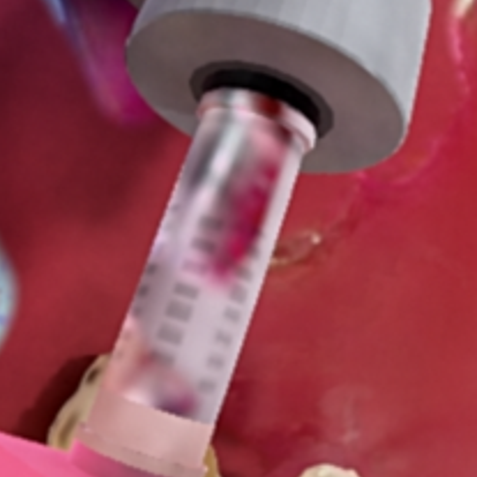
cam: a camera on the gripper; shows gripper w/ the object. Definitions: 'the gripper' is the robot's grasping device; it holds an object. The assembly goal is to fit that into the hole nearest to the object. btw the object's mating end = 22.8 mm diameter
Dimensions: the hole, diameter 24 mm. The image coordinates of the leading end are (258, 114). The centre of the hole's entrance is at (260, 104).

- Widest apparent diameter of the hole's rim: 123 px
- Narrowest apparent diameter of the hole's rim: 58 px
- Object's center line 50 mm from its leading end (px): (172, 363)
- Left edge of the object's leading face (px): (201, 95)
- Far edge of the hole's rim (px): (251, 130)
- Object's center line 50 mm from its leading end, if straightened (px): (172, 361)
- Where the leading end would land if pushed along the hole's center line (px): (261, 105)
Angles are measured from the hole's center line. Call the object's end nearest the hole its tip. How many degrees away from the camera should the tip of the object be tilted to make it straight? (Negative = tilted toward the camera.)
7°
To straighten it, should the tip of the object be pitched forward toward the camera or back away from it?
The tip should be pitched back away from the camera.
